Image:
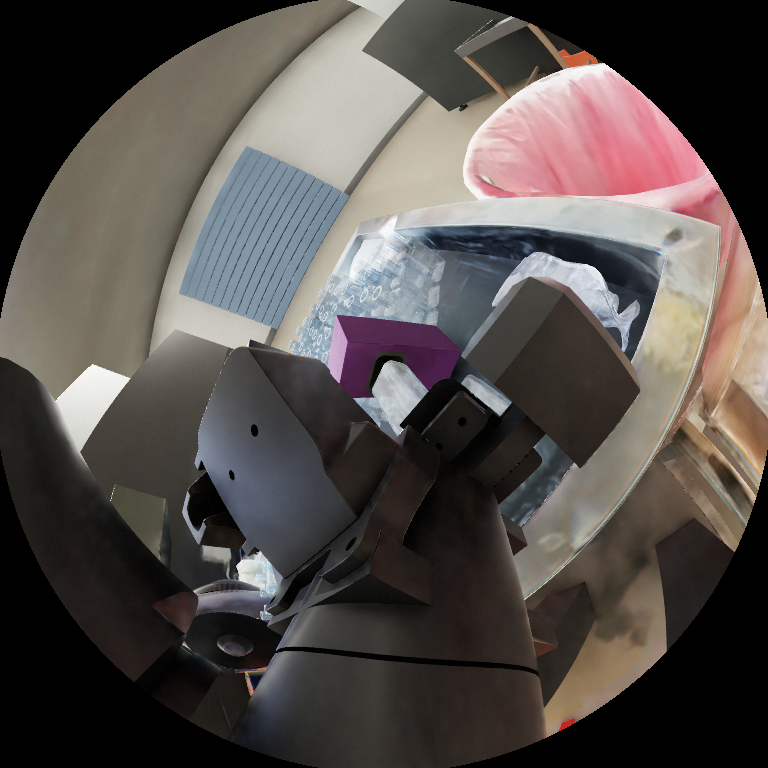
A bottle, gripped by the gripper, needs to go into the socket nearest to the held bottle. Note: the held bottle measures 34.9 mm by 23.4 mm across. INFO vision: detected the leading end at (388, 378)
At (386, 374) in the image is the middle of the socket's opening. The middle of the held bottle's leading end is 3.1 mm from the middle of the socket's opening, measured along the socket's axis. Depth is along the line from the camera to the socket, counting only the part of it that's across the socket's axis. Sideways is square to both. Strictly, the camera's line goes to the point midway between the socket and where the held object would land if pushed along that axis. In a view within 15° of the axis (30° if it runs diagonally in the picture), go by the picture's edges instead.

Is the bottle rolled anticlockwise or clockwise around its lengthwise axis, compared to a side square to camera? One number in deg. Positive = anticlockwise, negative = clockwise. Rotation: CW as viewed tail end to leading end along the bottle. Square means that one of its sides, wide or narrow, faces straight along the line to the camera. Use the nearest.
35
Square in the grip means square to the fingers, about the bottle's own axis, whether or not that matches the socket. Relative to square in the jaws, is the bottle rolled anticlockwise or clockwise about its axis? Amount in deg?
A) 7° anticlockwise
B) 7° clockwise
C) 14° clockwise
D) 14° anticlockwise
D
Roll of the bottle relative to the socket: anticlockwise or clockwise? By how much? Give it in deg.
Clockwise, 13°
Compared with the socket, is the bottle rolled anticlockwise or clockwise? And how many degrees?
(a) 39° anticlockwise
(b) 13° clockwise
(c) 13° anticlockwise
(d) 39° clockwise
b
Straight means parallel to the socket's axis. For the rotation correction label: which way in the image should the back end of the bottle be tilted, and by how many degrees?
Left, 4°
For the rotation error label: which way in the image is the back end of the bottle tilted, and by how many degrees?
Right, 4°
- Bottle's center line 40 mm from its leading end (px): (409, 407)
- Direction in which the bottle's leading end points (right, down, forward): [-0.36, -0.55, 0.75]
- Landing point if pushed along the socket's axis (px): (387, 376)
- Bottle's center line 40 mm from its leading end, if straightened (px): (406, 410)
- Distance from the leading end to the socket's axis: 2.8 mm
